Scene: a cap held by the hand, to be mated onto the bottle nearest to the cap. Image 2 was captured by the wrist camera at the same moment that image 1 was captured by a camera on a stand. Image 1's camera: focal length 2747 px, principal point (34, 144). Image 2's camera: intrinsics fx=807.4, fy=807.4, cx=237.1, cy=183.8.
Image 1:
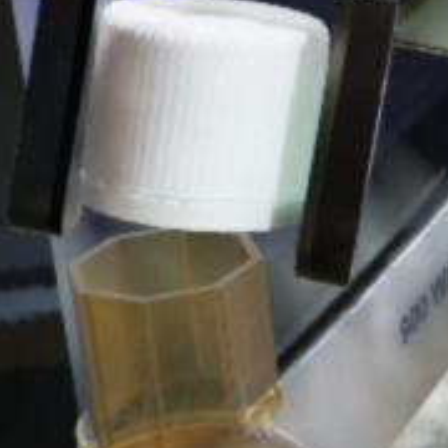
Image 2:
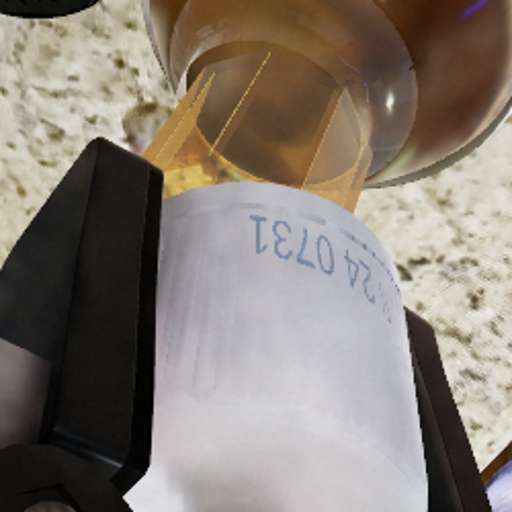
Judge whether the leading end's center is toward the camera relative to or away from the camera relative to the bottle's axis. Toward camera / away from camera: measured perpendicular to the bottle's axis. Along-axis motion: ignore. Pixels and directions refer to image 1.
away

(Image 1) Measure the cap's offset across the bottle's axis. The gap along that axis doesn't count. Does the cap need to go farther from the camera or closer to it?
Closer to the camera, by 2.2 mm.

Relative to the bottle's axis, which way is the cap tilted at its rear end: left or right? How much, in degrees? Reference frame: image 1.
right, 12 deg

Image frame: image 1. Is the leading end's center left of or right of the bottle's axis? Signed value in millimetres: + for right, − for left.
5.1

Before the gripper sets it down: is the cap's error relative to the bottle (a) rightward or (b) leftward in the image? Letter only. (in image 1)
a

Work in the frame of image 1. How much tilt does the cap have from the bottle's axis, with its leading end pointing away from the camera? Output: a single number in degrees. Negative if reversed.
-7

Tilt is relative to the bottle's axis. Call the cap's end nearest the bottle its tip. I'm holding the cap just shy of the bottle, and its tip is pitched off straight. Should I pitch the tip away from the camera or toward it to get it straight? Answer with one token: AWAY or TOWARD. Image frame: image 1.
AWAY
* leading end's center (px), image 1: (195, 203)
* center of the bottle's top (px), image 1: (163, 260)
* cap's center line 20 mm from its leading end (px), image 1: (207, 50)
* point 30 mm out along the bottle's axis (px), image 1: (131, 39)
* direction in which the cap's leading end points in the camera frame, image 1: [-0.07, 0.98, 0.21]
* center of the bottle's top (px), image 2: (219, 246)
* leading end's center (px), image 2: (250, 299)
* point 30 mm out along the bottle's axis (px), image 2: (99, 478)
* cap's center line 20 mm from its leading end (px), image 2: (236, 471)
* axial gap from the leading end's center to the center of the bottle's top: 6.4 mm
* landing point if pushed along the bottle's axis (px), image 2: (268, 259)
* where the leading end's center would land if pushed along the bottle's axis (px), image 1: (202, 249)
